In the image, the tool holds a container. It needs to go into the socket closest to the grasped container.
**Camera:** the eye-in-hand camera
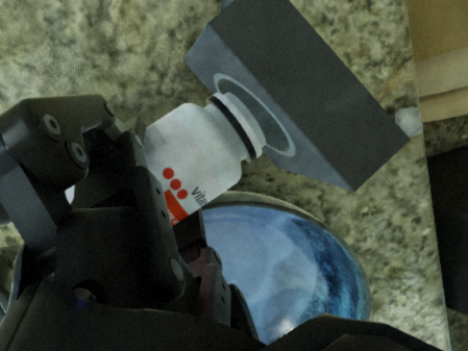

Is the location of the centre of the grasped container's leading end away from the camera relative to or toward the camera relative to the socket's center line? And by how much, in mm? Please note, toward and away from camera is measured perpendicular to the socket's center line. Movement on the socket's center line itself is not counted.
3.2 mm toward

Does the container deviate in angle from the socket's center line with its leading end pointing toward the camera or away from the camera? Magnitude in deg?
1° toward

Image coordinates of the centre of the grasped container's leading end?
(245, 118)

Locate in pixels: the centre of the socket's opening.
(251, 115)

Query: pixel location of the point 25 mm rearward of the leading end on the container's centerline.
(206, 144)

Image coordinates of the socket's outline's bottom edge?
(286, 151)

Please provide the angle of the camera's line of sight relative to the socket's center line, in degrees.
75

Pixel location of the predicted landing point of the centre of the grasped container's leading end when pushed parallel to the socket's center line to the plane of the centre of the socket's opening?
(251, 113)

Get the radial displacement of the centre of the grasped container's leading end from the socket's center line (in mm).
3.3
